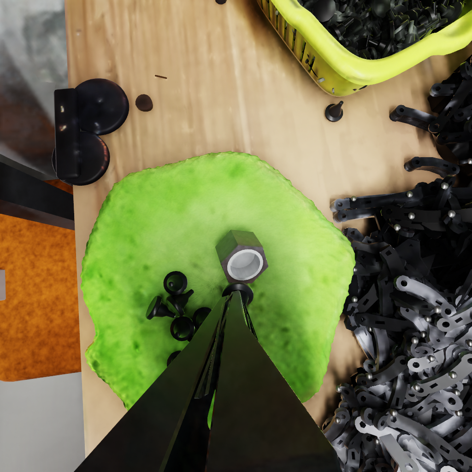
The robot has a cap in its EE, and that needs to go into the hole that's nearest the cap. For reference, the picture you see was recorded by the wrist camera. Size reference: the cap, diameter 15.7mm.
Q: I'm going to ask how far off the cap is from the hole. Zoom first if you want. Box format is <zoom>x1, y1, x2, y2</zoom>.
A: <zoom>180, 240, 280, 340</zoom>
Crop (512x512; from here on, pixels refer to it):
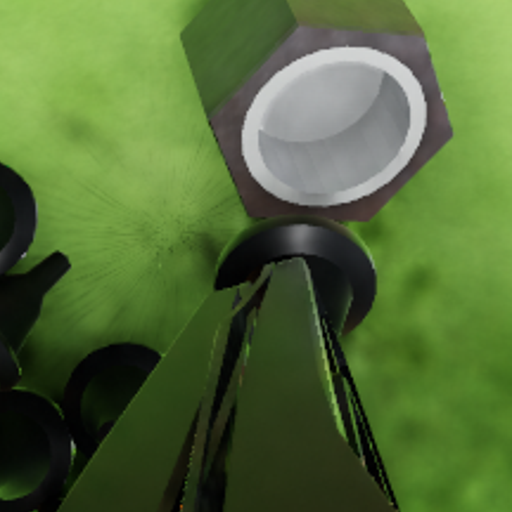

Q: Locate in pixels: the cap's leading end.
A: (294, 270)

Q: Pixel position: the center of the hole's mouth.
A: (335, 129)

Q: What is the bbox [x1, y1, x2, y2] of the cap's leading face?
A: [214, 206, 373, 331]

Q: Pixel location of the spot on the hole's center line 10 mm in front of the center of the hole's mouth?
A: (360, 182)

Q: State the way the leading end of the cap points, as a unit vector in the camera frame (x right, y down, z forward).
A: [-0.05, -0.47, 0.88]

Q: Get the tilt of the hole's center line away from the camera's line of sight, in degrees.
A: 38°

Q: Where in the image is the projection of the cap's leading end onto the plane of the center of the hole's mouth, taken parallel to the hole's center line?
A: (257, 169)

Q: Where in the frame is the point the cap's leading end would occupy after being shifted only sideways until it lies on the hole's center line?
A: (381, 225)

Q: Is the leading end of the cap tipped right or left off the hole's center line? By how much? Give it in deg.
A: right, 10°

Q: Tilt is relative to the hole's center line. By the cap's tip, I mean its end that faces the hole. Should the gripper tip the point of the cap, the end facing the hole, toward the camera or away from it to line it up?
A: Toward the camera

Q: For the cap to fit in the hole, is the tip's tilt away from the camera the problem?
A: Yes

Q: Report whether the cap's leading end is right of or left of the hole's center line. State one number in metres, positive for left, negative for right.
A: 0.010

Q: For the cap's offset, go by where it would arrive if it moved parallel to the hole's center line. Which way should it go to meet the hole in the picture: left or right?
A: Right
